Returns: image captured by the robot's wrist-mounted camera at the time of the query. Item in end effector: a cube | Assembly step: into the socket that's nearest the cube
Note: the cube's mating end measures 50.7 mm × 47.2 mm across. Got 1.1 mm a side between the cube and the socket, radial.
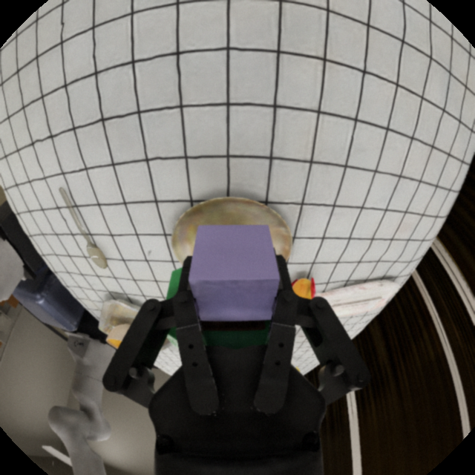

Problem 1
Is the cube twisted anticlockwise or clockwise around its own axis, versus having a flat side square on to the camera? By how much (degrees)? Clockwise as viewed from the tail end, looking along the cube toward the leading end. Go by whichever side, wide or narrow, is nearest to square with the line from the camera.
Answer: Anticlockwise, 1°
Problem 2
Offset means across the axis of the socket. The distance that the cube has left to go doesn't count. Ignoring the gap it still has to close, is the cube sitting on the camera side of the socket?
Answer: No
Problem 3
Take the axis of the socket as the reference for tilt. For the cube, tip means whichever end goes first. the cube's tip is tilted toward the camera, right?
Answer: yes
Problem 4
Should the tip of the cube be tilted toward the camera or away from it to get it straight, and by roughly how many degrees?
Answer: Away from the camera, 2°
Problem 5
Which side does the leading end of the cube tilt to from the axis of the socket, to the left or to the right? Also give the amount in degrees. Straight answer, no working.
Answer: 0°
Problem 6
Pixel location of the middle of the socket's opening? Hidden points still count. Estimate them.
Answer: [225, 298]
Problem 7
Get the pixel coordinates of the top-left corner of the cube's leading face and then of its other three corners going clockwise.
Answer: [205, 271], [264, 271], [271, 320], [200, 321]
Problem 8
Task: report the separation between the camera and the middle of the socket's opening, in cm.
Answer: 16.4 cm
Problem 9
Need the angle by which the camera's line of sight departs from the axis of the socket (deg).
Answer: 31°
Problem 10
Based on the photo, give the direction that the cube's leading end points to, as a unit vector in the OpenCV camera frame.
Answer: [-0.01, 0.76, 0.65]
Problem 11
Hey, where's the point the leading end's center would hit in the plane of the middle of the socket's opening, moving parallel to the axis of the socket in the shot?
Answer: [235, 296]
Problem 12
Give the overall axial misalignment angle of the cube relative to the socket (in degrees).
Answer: 2°
